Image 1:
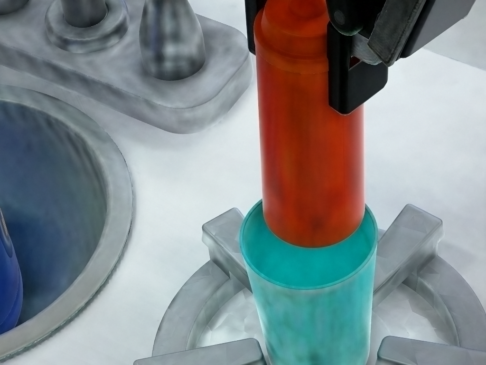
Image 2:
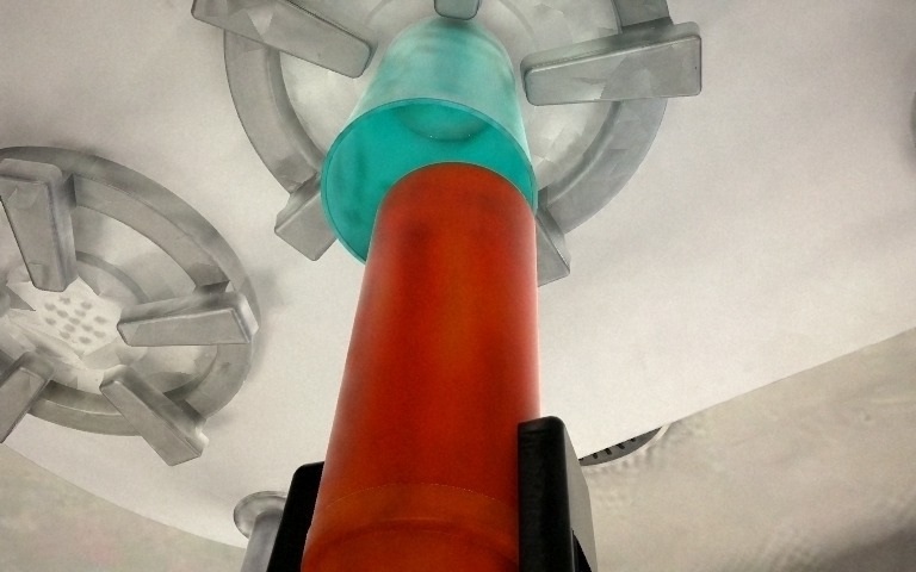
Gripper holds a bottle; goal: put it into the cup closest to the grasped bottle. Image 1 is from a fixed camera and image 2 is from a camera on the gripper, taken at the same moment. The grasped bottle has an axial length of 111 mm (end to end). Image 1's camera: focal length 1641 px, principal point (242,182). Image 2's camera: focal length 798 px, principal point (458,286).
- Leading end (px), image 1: (313,211)
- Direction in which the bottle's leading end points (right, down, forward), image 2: [0.06, -0.62, 0.78]
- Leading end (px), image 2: (455,228)
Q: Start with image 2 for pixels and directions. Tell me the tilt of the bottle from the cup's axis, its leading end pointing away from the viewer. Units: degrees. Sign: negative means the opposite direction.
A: -1
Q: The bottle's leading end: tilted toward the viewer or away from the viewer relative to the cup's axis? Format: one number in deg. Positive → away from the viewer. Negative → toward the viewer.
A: -1
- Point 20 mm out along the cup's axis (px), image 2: (420,251)
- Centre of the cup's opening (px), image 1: (308,234)
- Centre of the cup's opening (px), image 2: (428,200)
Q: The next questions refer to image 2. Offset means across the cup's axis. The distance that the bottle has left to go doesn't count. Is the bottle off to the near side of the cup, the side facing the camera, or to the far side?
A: far
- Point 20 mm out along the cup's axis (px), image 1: (305,196)
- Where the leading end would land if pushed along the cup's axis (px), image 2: (456,220)
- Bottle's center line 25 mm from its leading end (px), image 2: (447,299)
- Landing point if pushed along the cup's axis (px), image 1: (314,217)
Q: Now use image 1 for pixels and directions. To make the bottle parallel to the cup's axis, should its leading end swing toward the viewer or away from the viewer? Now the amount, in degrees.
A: 0°
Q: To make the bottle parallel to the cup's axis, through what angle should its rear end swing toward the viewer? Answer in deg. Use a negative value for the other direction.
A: 0
